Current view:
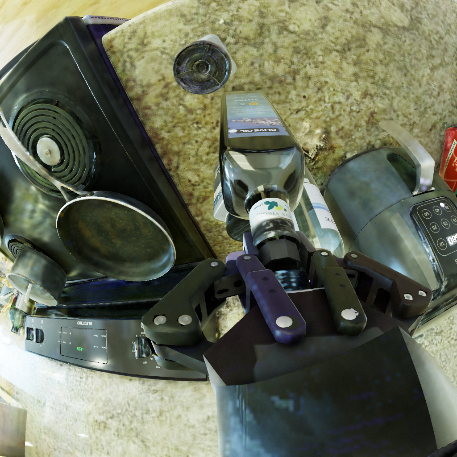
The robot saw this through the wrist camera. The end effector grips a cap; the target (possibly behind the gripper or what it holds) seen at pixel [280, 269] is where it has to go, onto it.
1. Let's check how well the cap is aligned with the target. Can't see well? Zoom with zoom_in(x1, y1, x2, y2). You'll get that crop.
zoom_in(240, 220, 340, 320)
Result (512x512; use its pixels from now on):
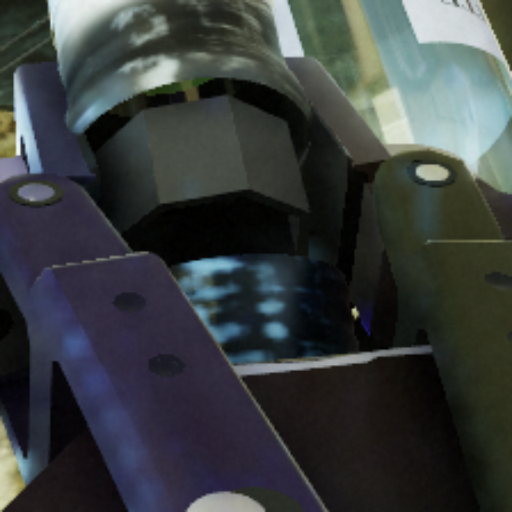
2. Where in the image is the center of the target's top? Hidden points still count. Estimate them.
(209, 254)
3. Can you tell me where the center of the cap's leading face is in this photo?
(217, 305)
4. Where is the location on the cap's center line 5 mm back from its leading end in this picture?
(222, 343)
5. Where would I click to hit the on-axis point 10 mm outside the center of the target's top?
(222, 325)
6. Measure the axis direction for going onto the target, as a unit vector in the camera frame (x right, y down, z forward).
[-0.02, -0.73, 0.68]
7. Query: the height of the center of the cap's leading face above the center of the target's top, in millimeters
5
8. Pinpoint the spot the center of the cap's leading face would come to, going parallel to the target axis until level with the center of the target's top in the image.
(210, 268)
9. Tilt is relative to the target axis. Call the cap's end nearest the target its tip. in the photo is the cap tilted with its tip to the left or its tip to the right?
right
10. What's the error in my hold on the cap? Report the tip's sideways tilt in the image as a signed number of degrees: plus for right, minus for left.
3°
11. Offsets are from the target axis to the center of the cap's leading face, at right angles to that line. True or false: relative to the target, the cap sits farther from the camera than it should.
True
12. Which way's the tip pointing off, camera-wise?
Toward the camera.
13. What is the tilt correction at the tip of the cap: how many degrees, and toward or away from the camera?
10° away from the camera
